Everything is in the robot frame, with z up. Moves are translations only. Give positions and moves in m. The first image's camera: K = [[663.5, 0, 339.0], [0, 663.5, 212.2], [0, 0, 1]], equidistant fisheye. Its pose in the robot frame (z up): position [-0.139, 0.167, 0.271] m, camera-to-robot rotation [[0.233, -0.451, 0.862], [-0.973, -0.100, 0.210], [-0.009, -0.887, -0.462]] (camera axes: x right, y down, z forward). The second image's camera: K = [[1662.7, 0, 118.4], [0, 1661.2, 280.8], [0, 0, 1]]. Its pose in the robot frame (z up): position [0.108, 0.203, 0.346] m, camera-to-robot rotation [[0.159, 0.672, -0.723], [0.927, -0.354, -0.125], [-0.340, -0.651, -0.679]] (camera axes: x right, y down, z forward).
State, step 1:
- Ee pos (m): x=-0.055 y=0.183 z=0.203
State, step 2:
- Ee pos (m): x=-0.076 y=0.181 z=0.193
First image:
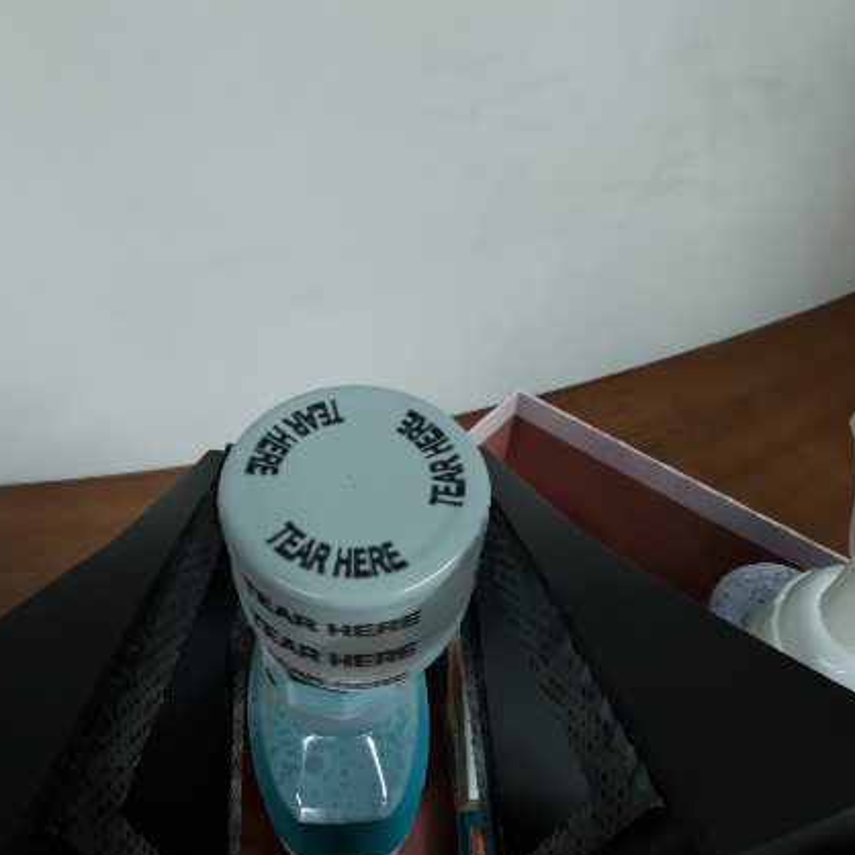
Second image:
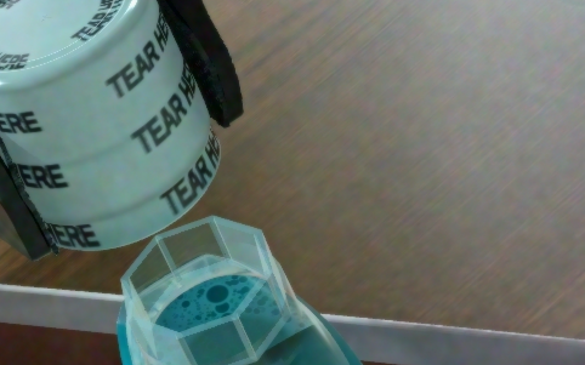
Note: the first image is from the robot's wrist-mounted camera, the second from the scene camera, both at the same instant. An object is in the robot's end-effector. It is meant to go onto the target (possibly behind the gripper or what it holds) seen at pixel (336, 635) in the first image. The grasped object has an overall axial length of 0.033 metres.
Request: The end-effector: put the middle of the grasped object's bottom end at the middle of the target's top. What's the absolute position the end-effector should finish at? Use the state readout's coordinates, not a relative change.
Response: x=-0.074 y=0.185 z=0.172

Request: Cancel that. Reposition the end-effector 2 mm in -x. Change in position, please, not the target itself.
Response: x=-0.002 y=0.000 z=0.000
